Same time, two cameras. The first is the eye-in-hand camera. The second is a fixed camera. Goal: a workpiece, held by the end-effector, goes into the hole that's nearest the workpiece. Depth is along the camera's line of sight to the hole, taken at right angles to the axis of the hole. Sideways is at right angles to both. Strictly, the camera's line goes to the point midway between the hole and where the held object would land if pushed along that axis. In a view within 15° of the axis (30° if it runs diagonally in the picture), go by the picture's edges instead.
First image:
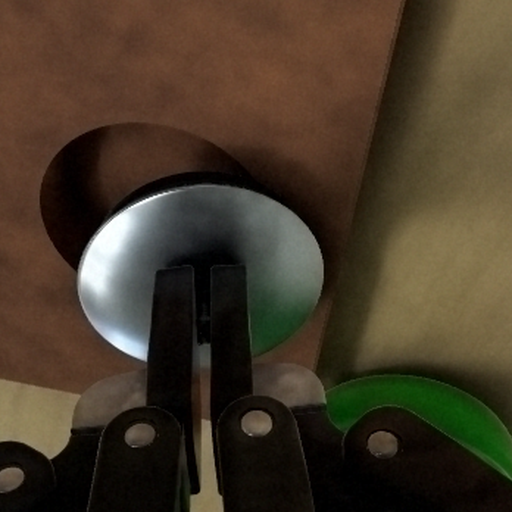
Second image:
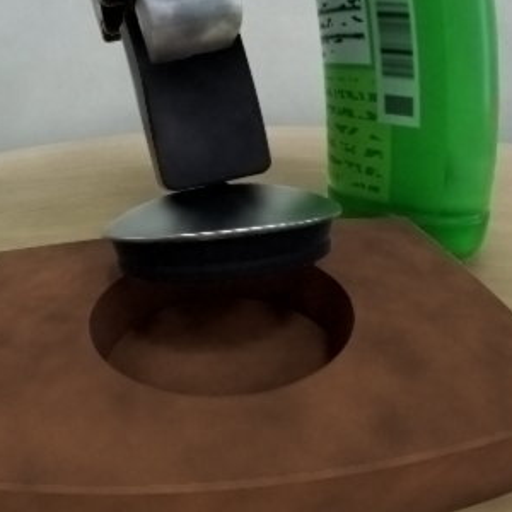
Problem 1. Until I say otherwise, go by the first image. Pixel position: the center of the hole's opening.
(156, 222)
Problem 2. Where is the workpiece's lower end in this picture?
(202, 256)
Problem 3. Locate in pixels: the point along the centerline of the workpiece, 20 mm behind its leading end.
(203, 324)
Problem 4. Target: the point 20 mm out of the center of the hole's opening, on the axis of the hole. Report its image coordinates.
(130, 285)
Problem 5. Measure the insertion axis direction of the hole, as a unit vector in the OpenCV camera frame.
[0.10, -0.52, 0.85]
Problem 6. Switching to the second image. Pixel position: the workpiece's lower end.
(224, 252)
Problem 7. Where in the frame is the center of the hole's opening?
(220, 302)
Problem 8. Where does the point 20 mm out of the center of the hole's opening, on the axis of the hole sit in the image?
(215, 205)
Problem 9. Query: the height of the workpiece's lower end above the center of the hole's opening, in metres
0.0054 m
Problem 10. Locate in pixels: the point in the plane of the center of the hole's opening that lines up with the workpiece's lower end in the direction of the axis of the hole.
(225, 274)
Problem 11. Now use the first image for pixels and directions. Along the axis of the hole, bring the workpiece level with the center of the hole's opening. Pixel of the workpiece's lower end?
(207, 240)
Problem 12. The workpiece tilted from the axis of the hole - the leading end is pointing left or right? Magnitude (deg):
left, 13°
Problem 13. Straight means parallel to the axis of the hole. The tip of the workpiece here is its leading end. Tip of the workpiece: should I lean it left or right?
Right.
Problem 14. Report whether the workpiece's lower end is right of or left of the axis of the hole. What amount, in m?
right, 0.0119 m
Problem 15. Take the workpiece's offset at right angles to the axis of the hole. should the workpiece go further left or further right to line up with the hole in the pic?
further left
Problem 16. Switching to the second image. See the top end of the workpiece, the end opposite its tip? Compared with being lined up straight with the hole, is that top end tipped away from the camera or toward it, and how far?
Away from the camera, 13 degrees.
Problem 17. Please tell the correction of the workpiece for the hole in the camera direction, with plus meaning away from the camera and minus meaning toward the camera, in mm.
-11.8 mm
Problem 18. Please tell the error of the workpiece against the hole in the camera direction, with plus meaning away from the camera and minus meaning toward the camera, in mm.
+11.8 mm
